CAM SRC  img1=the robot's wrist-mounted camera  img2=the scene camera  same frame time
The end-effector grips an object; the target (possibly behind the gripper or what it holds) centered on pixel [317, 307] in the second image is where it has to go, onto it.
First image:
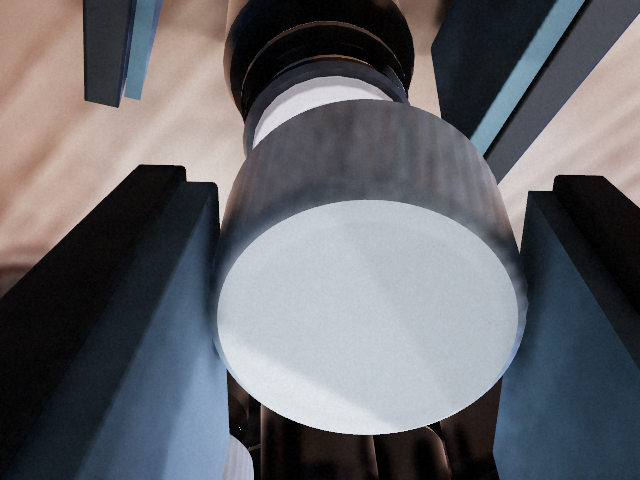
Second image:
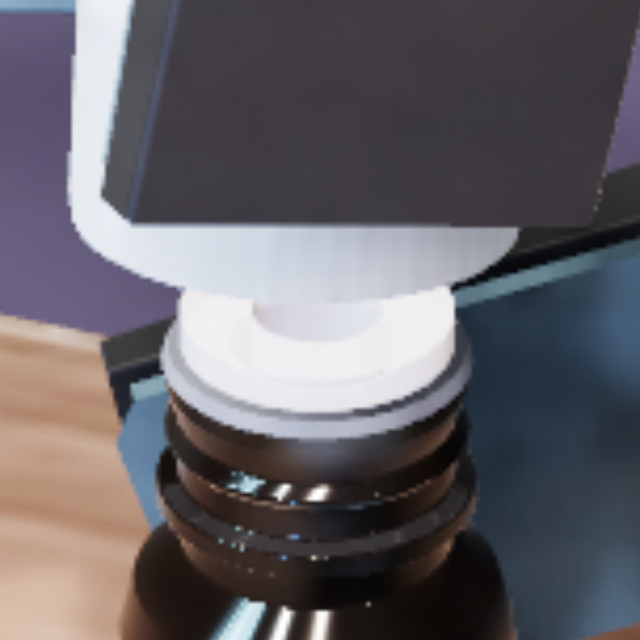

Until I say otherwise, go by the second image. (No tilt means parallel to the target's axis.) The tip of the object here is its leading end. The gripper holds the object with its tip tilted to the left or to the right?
The tip is tilted to the left.
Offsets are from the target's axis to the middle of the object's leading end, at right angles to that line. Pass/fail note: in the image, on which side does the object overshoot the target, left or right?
Left
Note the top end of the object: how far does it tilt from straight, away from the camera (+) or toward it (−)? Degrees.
7.0°
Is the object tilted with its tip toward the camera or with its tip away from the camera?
It's tilted 7.0° with its tip toward the camera.
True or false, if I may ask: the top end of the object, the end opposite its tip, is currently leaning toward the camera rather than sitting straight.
False
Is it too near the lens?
Yes
